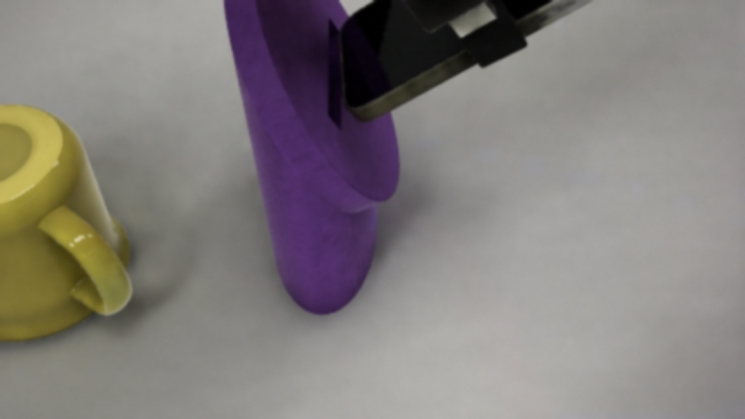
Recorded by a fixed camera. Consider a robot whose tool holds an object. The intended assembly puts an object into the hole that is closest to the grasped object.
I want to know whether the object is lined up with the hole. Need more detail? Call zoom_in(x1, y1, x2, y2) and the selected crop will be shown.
zoom_in(210, 0, 450, 240)
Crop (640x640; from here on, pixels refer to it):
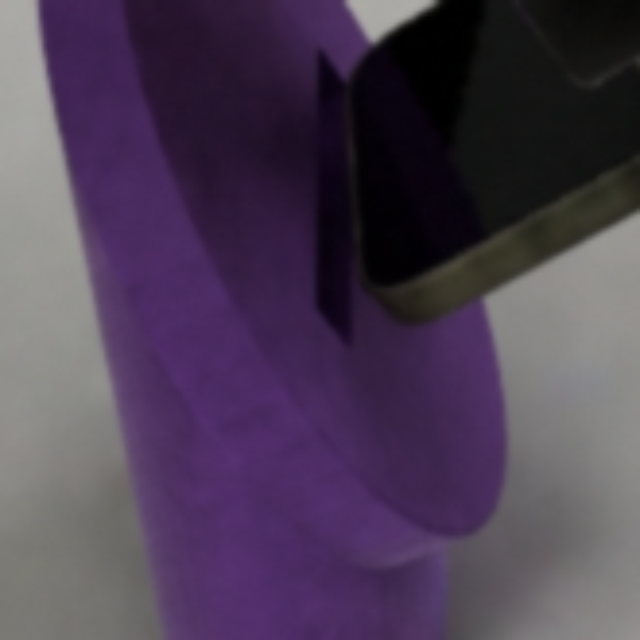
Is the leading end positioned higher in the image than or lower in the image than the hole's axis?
Lower
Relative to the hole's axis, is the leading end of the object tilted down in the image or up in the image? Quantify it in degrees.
Down, 4.4°
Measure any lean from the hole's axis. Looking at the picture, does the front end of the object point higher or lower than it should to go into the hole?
lower
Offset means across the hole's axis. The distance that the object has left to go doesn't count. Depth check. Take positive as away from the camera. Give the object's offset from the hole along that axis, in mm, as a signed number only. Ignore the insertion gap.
-4.2
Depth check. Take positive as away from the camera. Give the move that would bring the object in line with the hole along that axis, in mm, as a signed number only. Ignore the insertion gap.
+4.2
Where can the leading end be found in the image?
(362, 197)
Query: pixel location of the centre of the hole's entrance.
(334, 190)
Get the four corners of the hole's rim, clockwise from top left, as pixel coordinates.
(318, 45), (350, 89), (351, 352), (315, 307)
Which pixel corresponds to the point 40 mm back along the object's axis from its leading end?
(555, 86)
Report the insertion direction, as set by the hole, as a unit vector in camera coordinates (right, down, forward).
[-0.87, 0.35, 0.34]
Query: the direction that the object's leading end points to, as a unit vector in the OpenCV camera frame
[-0.83, 0.42, 0.36]
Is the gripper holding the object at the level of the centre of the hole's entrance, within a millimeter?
No
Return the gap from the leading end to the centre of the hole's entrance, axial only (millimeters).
5.6 mm
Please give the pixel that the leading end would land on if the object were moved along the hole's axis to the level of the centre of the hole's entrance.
(335, 210)
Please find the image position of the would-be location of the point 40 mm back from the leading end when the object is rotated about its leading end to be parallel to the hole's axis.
(563, 102)
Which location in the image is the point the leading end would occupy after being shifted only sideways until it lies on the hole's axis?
(361, 178)
